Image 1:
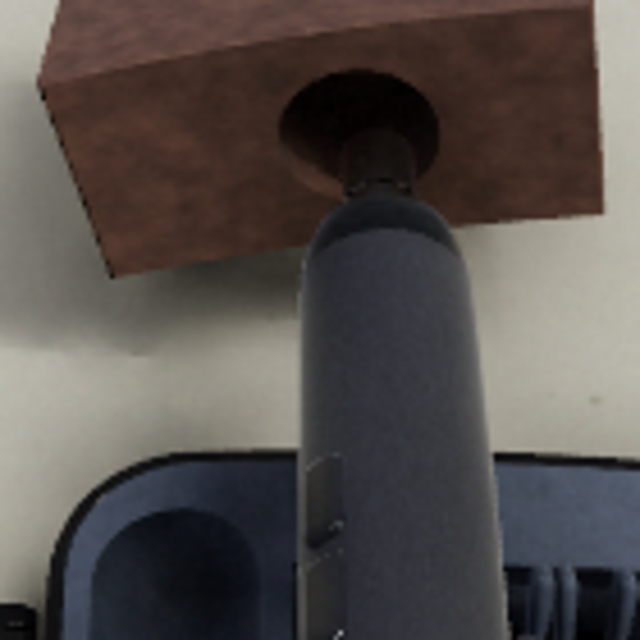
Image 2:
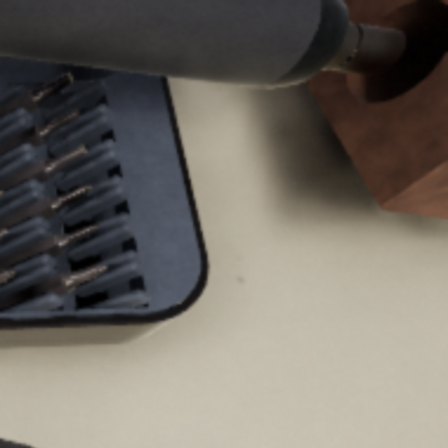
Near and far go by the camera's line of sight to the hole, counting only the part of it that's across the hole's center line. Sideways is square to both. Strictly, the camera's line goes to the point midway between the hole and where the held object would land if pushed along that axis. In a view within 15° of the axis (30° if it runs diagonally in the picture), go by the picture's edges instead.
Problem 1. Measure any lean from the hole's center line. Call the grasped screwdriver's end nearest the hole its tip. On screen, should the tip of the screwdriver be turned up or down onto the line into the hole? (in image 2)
down
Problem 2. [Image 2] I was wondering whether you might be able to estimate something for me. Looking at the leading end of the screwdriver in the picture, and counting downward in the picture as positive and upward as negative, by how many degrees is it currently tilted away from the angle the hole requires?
-2.0°
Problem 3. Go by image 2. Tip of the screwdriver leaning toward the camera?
Yes
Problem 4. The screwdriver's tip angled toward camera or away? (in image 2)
toward
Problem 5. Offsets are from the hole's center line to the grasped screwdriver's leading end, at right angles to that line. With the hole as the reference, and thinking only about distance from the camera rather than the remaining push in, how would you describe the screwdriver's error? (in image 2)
Closer to the camera than the target
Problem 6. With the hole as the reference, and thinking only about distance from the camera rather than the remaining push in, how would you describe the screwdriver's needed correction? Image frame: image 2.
Further from the camera
